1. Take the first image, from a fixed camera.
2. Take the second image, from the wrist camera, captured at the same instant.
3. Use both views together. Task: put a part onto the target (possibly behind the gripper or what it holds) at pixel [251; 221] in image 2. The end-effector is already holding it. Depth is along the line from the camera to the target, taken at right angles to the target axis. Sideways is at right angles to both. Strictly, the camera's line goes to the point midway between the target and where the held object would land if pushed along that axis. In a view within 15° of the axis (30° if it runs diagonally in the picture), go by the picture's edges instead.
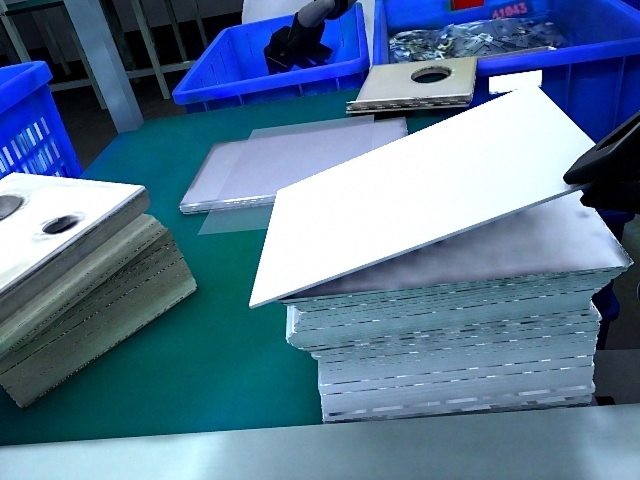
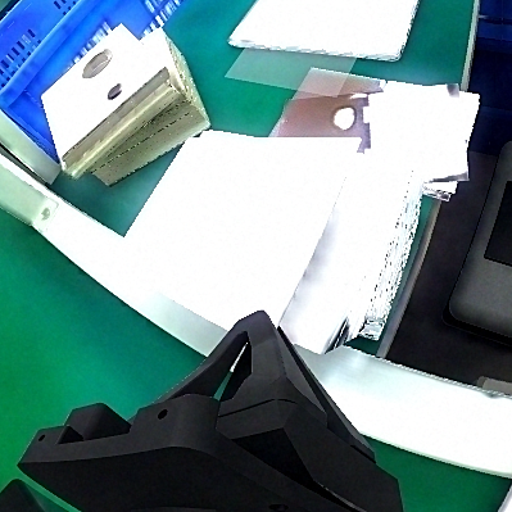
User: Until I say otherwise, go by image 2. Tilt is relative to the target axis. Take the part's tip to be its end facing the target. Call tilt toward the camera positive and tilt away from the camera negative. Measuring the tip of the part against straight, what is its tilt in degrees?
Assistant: +15°
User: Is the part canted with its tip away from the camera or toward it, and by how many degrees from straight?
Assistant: Tip toward the camera, 15°
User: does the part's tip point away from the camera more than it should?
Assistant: no
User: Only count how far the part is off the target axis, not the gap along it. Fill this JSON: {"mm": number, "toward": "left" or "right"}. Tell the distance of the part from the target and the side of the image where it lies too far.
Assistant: {"mm": 11.8, "toward": "left"}
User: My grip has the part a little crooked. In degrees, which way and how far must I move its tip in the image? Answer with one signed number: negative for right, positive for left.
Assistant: 3°
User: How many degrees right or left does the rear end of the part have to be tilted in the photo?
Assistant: 3° right.
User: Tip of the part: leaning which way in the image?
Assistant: Right
